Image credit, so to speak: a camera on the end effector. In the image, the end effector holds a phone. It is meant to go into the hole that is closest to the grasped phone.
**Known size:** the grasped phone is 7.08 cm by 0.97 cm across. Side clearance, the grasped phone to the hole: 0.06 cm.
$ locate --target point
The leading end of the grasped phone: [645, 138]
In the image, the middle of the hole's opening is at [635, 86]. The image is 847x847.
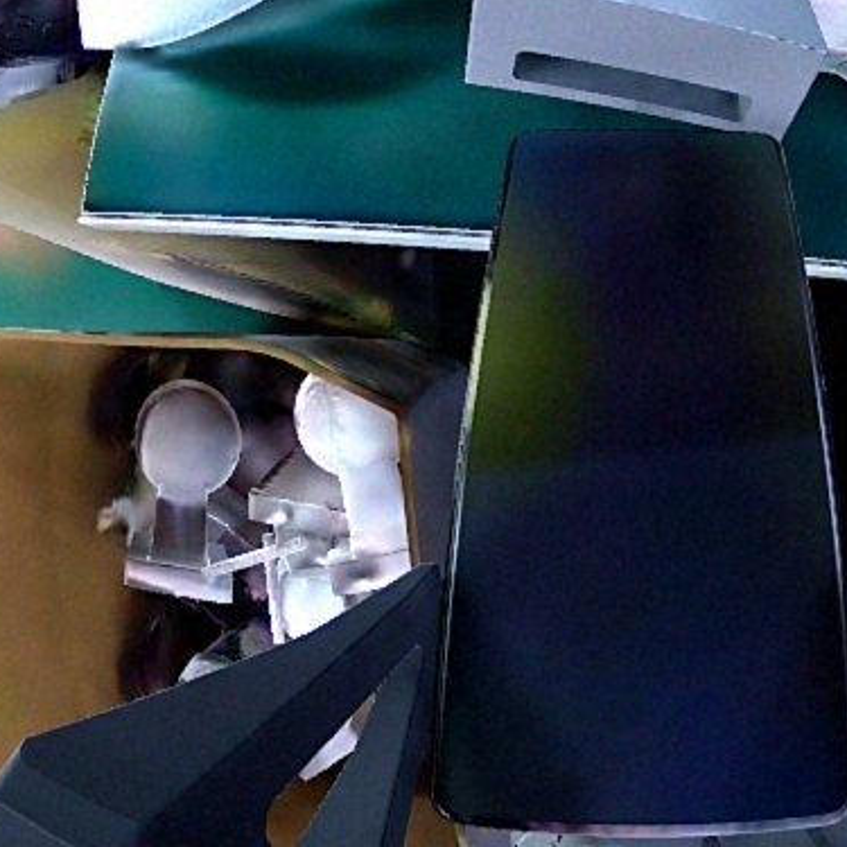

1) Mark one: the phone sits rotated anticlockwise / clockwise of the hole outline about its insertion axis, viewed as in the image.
anticlockwise

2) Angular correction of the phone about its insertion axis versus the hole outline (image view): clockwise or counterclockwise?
clockwise

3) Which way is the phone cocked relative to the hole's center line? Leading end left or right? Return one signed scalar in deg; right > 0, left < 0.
0

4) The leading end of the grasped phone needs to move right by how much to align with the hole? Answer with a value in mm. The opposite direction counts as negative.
-2.9

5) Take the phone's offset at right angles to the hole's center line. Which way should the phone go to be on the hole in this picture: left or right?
left

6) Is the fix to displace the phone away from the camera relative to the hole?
Yes

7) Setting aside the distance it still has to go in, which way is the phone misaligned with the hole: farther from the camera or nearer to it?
Nearer
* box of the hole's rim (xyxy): [511, 49, 755, 123]
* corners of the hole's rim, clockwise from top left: [516, 49], [755, 97], [742, 123], [511, 78]
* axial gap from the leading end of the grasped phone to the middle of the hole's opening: 26.7 mm
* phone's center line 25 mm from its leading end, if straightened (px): [646, 208]
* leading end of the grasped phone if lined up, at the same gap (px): [634, 146]
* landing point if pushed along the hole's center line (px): [645, 78]
